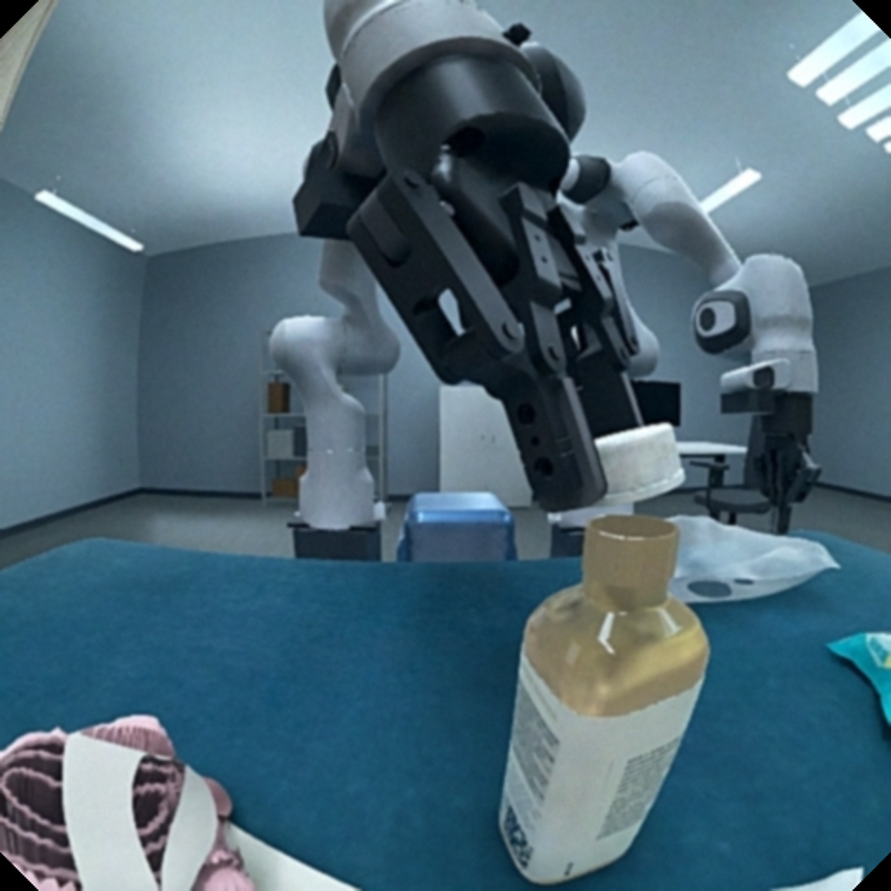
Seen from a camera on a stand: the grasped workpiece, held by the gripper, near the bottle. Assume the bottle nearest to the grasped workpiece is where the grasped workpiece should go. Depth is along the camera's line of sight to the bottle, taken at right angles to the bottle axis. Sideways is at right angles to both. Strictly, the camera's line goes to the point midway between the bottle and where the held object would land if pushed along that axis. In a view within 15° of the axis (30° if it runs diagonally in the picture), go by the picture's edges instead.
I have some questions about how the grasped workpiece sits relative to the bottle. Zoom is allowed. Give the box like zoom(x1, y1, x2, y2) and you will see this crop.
zoom(560, 390, 740, 570)
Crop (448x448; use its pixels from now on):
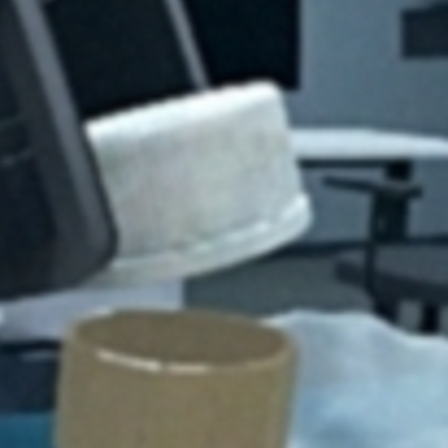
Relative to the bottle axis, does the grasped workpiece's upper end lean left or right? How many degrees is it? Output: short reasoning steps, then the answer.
Bottom at (176, 248)
10 mm back along its center line: (160, 177)
If it were straight, that would be at (180, 175)
The difference has a component of 19.6 px left
At about 7.3 px/mm, that's 19.6 / 7.3 = 2.7 mm
Its upper end leans asin(2.7 / 10) = 16° that way, so its bottom points right
So: Left, 16°
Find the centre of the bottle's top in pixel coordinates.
(180, 335)
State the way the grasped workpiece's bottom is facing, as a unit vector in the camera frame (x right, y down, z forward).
[0.25, 0.97, -0.02]
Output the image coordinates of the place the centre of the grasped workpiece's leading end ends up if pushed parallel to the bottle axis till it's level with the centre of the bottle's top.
(170, 325)
